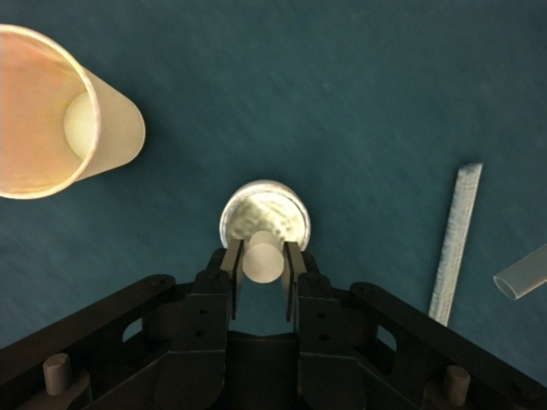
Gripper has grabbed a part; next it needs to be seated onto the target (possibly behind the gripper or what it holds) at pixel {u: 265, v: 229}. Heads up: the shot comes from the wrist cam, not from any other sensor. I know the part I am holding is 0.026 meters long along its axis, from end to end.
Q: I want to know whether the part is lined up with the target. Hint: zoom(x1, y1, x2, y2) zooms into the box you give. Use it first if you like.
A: zoom(160, 140, 330, 310)
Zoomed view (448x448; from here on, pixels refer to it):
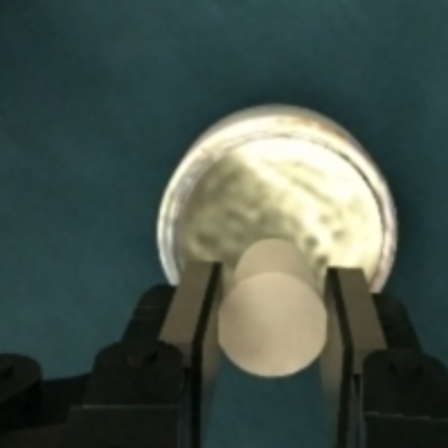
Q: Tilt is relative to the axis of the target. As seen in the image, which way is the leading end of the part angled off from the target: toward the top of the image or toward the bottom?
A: top
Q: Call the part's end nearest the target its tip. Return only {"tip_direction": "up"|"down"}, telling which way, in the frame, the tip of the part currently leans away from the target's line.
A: {"tip_direction": "up"}
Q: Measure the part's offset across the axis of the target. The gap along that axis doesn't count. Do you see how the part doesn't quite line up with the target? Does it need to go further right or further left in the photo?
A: It needs to go further right.
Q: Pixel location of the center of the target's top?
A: (278, 235)
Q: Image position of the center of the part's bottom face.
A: (273, 270)
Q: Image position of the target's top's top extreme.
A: (277, 127)
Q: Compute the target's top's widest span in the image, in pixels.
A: 217
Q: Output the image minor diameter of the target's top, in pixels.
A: 209
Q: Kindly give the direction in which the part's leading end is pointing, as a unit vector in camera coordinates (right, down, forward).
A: [-0.02, -0.28, 0.96]
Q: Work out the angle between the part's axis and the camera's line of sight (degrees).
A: 23
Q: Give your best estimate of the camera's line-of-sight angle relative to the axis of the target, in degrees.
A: 14
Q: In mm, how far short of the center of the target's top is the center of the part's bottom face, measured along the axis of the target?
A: Hard to tell from nearly end-on: about 28 to 50 mm. A look from the side would settle it.
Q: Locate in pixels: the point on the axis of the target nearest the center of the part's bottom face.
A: (280, 271)
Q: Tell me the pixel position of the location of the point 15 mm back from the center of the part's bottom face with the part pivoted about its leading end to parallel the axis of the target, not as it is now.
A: (274, 292)
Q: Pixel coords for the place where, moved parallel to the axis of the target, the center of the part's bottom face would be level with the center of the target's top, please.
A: (272, 234)
